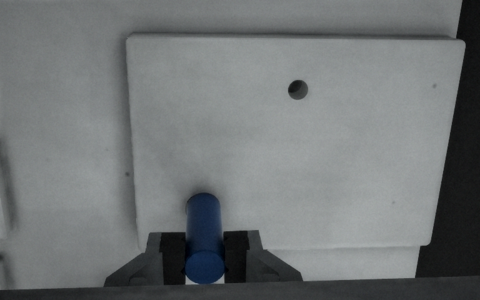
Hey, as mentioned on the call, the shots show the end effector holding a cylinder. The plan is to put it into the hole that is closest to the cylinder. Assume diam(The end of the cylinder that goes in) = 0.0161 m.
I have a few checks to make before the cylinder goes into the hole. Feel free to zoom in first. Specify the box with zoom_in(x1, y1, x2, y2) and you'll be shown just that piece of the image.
zoom_in(110, 150, 240, 280)
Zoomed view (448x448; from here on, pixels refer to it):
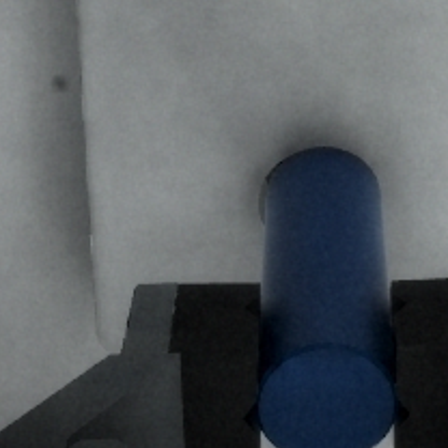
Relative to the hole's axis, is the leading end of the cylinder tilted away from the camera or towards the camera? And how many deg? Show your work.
If it were straight, the cylinder would be seen about 27° from end-on
It's seen about 27° from end-on
Its rear end leans 27 - 27 = 0°
Answer: 0°
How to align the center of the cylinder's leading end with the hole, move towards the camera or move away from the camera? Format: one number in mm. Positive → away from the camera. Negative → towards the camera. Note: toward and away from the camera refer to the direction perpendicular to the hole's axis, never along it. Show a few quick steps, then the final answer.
Leading end at [323, 197], hole at [319, 204]
Gap along the axis ≈ 1.4 mm
Pushed straight in, it lands at [323, 192]
Its miss has a component of 11.4 px towards the camera
Scale that way ≈ 6.38 px/mm
Offset = 11.4 / 6.38 = 1.8 mm
Answer: +1.8
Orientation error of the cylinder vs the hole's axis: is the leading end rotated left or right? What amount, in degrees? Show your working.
Leading end at [323, 197]
30 mm back along its center line: [324, 309]
If it were straight, that would be at [324, 307]
The difference has a component of 0.1 px right
At about 8.17 px/mm, that's 0.1 / 8.17 = 0.0 mm
Its rear end leans asin(0.0 / 30) = 0° that way
Answer: 0°
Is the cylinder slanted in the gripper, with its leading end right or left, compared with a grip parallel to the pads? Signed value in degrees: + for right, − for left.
0
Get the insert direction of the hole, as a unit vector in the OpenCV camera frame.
[-0.07, -0.34, 0.94]
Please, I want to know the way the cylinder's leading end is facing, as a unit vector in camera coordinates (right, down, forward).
[-0.07, -0.35, 0.93]
